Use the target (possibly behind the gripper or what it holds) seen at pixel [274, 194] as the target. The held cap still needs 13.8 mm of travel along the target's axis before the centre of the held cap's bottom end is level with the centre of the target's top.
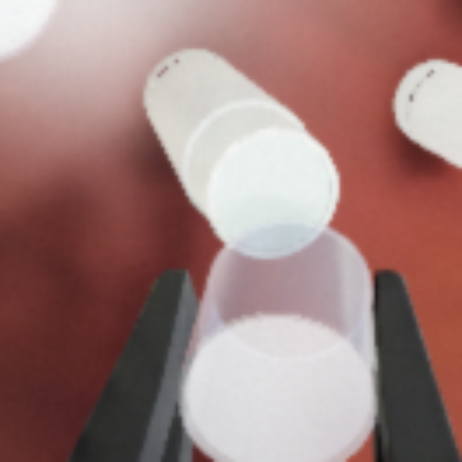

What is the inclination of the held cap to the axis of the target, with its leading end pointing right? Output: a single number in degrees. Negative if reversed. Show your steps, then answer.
Leading end at (290,292)
20 mm back along its center line: (281,377)
If it were straight, that would be at (330,354)
The difference has a component of 47.2 px left
At about 7.58 px/mm, that's 47.2 / 7.58 = 6.2 mm
Its back end leans asin(6.2 / 20) = 18° that way, so its leading end points right
Answer: 18
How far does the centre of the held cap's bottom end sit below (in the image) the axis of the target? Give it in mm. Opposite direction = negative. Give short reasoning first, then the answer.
Leading end at (290,292), target at (274,194)
Gap along the axis ≈ 13.8 mm
Pushed straight on, it lands at (268,259)
Its miss has a component of 63.7 px toward the bottom of the picture
Scale that way ≈ 5.76 px/mm
Offset = 63.7 / 5.76 = 11.1 mm
Answer: 11.1
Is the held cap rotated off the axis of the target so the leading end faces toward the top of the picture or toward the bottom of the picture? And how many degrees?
up, 7°
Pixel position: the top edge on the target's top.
(273,128)
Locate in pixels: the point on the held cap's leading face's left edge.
(206,290)
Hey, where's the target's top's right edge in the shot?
(339,187)
